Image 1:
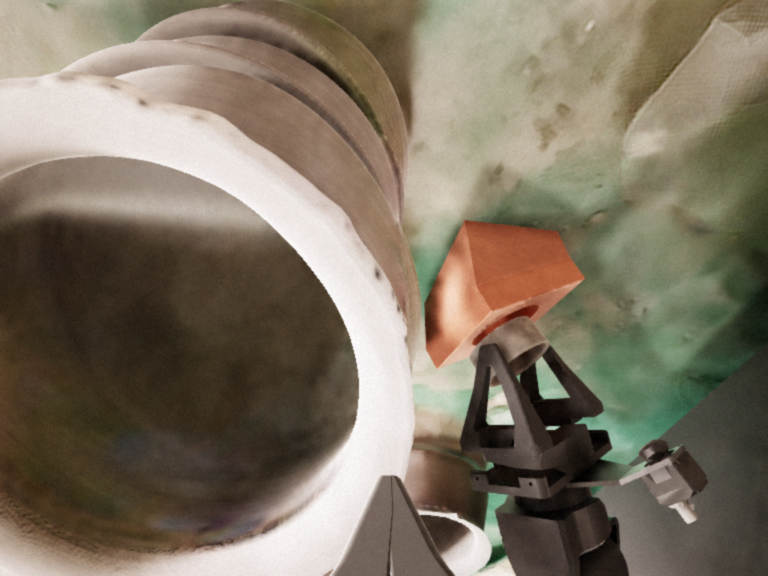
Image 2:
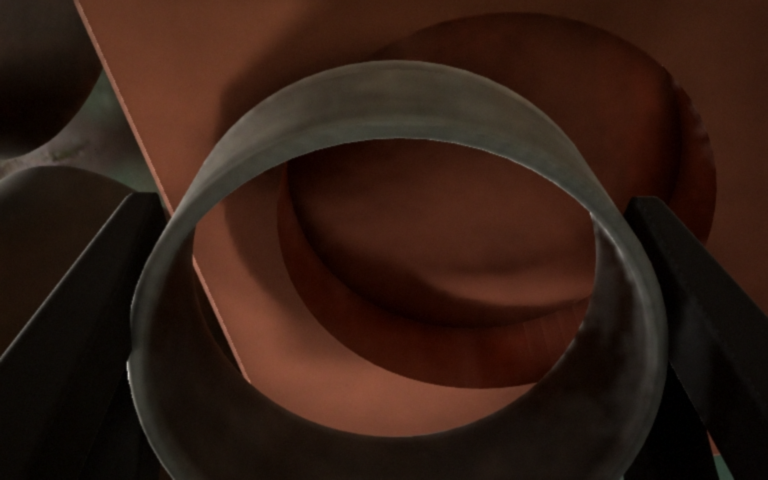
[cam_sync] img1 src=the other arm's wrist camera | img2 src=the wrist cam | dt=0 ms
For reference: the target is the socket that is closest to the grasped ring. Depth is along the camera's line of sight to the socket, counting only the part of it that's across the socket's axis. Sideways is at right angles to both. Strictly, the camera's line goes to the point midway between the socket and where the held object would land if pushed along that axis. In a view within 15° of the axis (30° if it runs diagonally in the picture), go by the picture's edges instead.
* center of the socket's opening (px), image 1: [505, 325]
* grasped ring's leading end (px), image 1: [499, 339]
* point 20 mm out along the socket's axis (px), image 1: [518, 346]
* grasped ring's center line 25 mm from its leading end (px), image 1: [518, 364]
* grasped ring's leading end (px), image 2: [394, 272]
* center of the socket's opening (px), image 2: [494, 227]
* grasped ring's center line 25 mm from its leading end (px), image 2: [397, 378]
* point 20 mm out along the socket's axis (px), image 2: [513, 313]
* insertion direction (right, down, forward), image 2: [0.00, -0.54, 0.84]
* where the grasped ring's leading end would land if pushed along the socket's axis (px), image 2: [393, 236]
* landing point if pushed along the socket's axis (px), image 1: [493, 329]

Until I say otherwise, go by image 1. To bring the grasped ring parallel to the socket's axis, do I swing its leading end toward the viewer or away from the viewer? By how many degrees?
toward, 5 degrees

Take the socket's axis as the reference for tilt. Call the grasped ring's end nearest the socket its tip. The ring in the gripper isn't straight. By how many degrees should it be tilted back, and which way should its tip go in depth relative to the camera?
5°, tip toward the camera

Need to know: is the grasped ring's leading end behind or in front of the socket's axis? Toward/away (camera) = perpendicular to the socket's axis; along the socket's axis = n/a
in front

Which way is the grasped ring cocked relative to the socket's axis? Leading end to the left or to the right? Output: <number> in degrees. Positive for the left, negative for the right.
6

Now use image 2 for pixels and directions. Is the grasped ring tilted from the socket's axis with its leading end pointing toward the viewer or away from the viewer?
away
